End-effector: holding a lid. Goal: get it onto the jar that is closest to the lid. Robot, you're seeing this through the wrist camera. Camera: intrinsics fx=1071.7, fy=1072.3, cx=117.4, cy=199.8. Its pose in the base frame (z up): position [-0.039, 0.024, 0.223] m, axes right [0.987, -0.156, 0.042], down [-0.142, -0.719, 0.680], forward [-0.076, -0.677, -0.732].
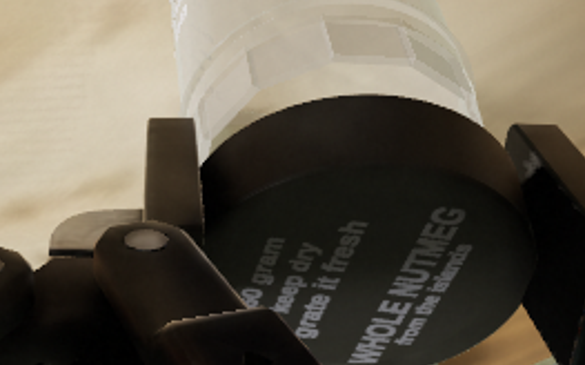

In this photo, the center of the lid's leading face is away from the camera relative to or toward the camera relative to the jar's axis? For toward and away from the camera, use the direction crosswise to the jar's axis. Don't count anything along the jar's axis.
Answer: Away
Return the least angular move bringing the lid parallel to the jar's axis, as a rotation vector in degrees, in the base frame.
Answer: [-4, 6, 0]
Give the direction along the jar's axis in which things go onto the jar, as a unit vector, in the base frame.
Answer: [0.00, 0.00, -1.00]
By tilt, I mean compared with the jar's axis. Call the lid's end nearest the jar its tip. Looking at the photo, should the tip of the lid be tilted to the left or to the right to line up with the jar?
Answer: To the left.
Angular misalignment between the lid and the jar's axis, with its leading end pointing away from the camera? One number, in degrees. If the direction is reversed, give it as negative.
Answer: -3.0
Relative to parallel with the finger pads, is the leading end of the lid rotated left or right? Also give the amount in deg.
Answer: 1.2° right
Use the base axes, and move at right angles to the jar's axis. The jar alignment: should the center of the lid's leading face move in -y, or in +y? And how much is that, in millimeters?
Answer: 6.1 mm +y
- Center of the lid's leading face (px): [347, 216]
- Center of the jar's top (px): [339, 174]
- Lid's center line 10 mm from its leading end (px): [354, 268]
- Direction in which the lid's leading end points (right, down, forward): [0.04, -0.74, 0.67]
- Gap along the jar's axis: 2.9 mm
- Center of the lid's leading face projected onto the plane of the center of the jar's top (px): [343, 203]
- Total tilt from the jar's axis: 6.9°
